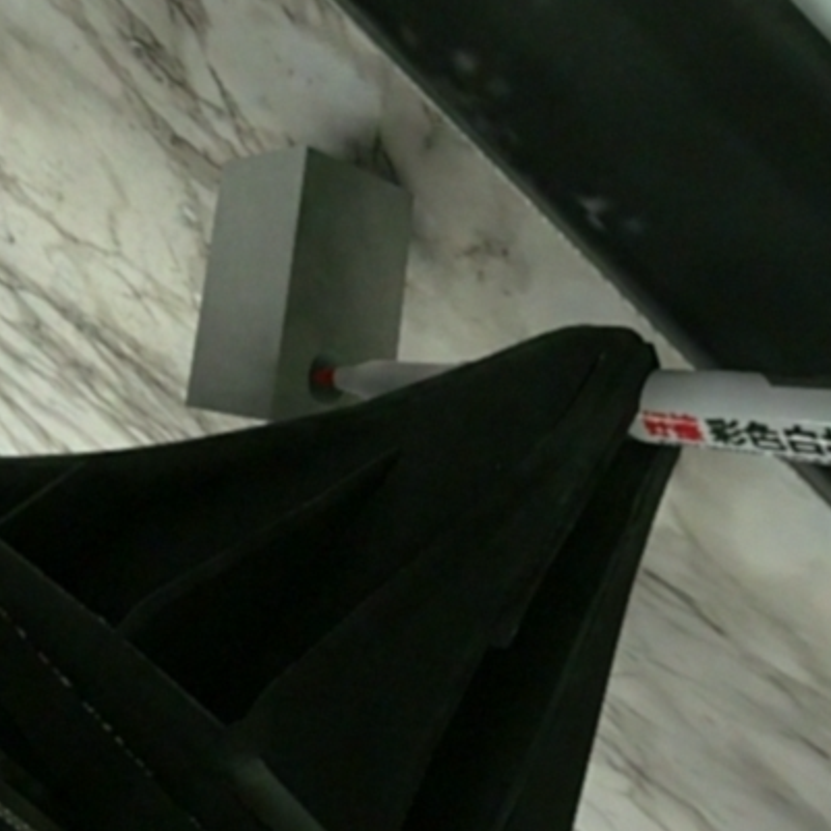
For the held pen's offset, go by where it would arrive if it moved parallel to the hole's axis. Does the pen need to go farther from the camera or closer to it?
Farther from the camera, by 8 mm.
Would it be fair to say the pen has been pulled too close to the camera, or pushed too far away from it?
pulled
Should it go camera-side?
No.
